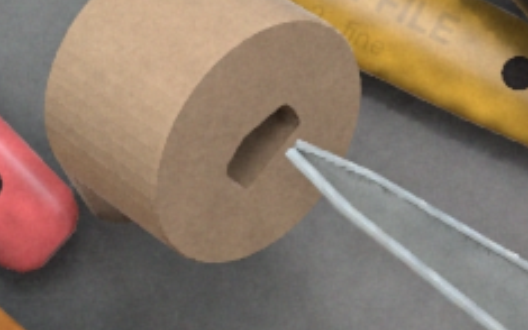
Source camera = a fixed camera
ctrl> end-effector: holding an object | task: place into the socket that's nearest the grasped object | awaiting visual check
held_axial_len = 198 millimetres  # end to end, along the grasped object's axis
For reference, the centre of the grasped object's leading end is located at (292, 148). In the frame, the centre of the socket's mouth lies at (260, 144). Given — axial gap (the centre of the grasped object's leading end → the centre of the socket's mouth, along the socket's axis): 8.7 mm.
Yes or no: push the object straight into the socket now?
No. Swing the object's tail end 5° toward the camera, pivoting on its leading end. Move the object 5.5 mm away from the camera. Then slide it straight in.
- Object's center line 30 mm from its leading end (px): (478, 275)
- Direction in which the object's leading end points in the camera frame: [-0.61, -0.52, 0.59]
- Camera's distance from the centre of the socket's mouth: 28.0 cm
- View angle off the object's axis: 57°
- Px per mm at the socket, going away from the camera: 5.0
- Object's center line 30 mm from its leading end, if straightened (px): (471, 265)
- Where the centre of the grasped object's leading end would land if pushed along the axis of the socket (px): (245, 118)
